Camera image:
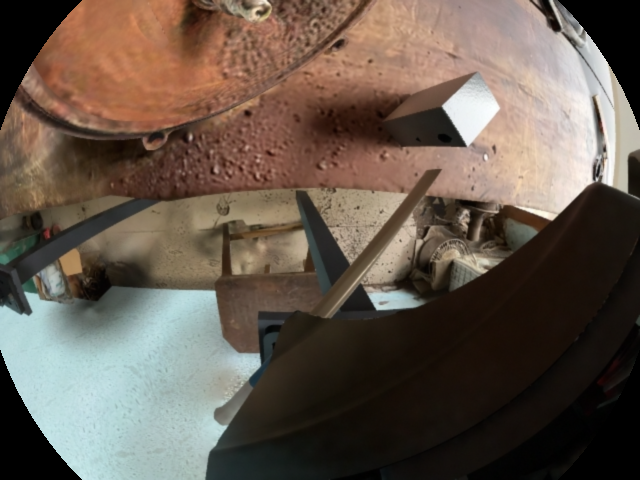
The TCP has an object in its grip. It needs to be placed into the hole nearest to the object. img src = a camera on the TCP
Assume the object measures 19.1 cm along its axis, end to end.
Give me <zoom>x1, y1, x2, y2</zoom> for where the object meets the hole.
<zoom>340, 100, 480, 240</zoom>
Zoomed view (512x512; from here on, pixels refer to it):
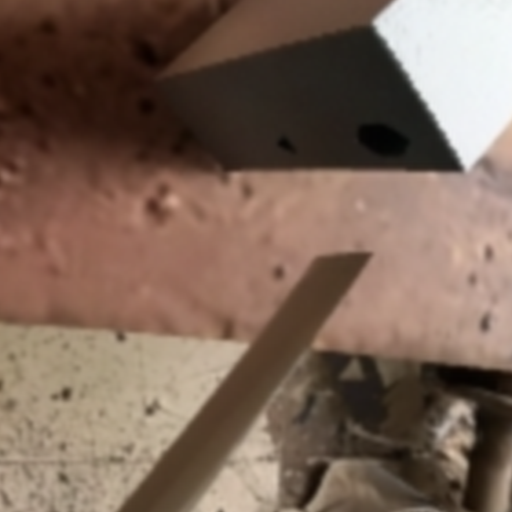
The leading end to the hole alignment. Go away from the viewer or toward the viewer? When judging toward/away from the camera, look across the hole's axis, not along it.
toward
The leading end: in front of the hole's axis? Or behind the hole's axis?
behind
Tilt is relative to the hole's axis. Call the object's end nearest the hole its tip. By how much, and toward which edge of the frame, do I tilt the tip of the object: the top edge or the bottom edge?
6° toward the bottom edge
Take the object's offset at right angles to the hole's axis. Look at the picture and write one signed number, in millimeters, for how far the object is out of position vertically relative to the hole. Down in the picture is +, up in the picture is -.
+8 mm
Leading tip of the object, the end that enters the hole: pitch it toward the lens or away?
Toward the lens
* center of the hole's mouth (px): x=381, y=140
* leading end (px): x=343, y=254
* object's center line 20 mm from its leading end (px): x=277, y=348
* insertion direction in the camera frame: [0.70, -0.70, -0.15]
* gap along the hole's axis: 18 mm
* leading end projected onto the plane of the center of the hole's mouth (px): x=412, y=179
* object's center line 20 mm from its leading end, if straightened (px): x=258, y=344
